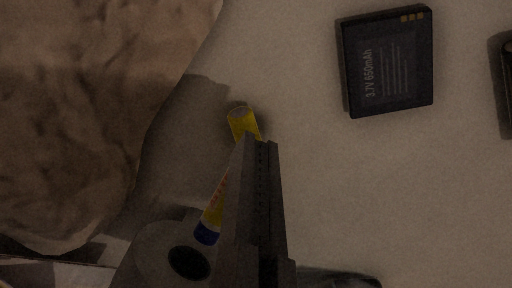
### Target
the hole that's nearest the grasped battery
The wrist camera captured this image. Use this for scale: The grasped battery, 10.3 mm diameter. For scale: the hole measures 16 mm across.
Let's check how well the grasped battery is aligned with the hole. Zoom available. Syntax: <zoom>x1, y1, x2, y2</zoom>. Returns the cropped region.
<zoom>150, 178, 260, 288</zoom>
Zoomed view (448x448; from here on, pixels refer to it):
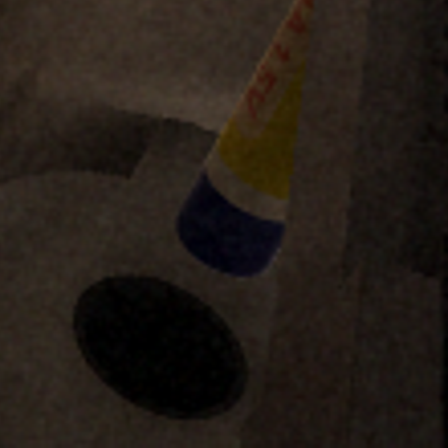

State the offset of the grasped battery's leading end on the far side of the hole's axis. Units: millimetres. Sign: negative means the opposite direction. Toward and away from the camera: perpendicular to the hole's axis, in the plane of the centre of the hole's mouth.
2.0

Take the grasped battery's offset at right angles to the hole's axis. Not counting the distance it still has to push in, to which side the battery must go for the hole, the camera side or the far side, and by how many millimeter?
To the camera side, 2.0 mm.

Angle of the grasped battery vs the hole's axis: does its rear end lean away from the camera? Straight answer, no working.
Yes

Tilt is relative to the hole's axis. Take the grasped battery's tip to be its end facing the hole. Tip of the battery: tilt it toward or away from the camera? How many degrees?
Away, 5°
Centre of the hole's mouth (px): [161, 345]
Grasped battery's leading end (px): [214, 255]
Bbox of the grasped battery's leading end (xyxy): [169, 223, 257, 289]
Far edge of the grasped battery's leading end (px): [227, 234]
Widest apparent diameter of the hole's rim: 166 px
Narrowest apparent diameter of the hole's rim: 109 px
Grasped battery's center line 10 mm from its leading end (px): [260, 175]
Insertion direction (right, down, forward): [-0.46, 0.76, 0.45]
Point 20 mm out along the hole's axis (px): [250, 200]
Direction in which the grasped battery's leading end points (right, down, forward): [-0.46, 0.81, 0.36]
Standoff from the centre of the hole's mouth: 10.9 mm
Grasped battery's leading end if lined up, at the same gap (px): [209, 267]
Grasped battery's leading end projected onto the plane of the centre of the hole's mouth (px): [166, 333]
